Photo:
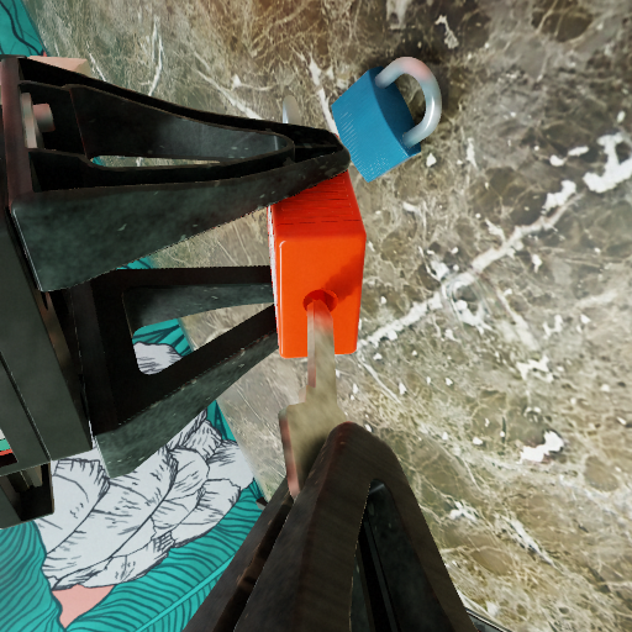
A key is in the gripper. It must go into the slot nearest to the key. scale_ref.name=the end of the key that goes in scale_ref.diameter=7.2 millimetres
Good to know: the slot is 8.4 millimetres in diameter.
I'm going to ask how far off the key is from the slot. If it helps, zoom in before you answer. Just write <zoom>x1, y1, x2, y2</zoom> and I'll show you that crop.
<zoom>240, 250, 370, 380</zoom>
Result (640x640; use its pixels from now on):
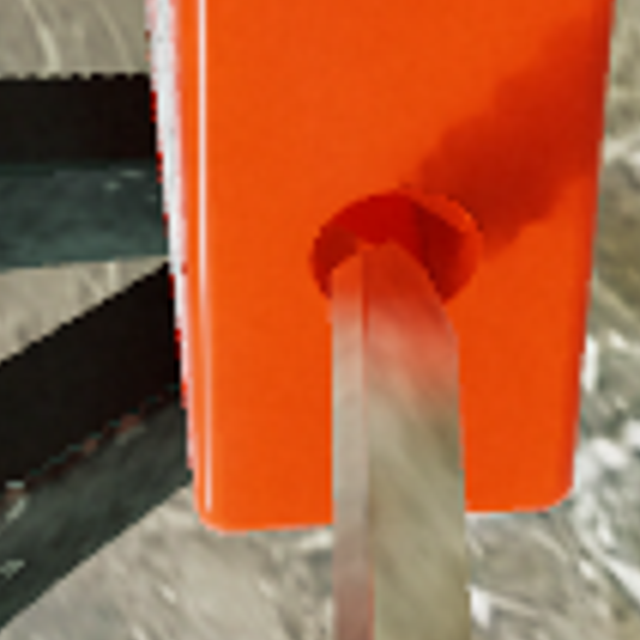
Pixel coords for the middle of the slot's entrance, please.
x=395, y=255
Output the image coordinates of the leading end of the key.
x=393, y=264
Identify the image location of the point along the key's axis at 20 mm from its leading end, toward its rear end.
x=402, y=573
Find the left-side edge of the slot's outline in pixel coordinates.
x=309, y=271
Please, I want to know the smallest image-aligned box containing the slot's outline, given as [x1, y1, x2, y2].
[309, 190, 482, 318]
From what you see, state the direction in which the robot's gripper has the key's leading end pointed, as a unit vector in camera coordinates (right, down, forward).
[-0.01, -0.68, 0.73]
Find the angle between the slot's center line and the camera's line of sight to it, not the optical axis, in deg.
43 deg
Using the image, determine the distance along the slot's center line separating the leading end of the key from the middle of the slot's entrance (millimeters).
0.7 mm
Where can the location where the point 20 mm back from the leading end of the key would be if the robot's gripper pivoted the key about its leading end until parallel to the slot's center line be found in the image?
x=448, y=577
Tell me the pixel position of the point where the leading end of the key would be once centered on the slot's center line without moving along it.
x=397, y=265
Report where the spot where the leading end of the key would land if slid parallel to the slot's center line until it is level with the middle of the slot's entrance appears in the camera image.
x=391, y=254
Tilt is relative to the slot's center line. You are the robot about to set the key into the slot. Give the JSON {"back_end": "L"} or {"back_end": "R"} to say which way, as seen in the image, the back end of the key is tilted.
{"back_end": "L"}
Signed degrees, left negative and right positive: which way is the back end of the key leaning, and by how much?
-6°
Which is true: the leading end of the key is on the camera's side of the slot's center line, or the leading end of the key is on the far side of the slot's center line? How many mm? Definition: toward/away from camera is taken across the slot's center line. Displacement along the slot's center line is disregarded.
Camera's side, 0.1 mm
